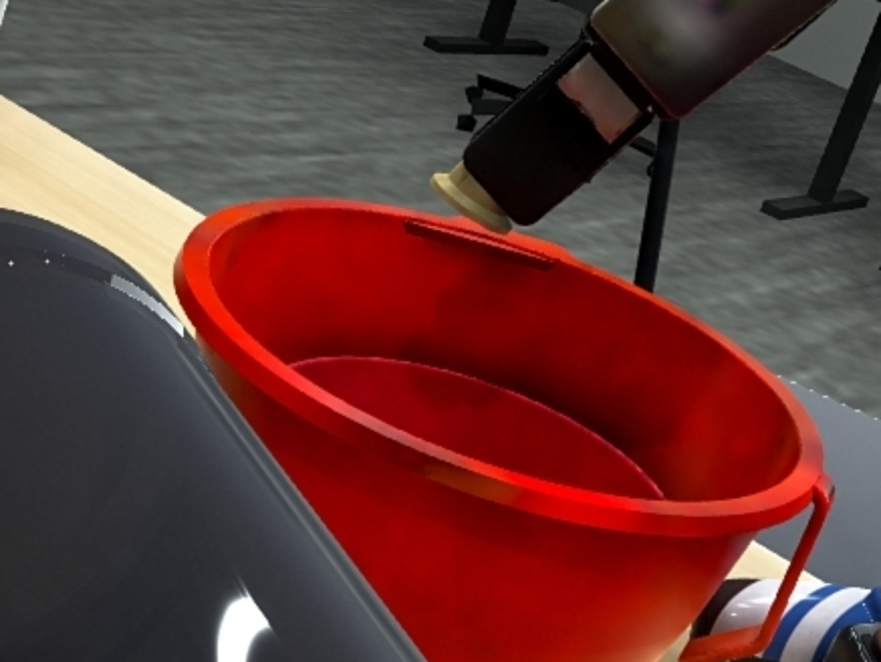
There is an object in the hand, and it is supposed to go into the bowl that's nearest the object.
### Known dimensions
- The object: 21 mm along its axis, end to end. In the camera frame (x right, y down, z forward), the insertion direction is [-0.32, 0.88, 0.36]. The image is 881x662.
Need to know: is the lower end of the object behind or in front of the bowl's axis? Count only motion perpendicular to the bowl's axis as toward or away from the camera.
Behind
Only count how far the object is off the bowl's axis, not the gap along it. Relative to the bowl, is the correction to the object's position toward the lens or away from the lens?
Toward the lens
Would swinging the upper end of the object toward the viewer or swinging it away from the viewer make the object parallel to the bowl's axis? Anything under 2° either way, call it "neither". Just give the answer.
Toward
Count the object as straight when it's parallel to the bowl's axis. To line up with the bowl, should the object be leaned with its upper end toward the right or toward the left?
Its upper end should be leaned toward the left.
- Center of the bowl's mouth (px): [511, 338]
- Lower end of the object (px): [469, 207]
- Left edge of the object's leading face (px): [429, 179]
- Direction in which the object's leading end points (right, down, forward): [-0.56, 0.78, 0.26]
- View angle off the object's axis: 78°
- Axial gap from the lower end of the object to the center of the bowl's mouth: 20 mm
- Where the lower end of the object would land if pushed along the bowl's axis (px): [441, 289]
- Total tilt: 16°
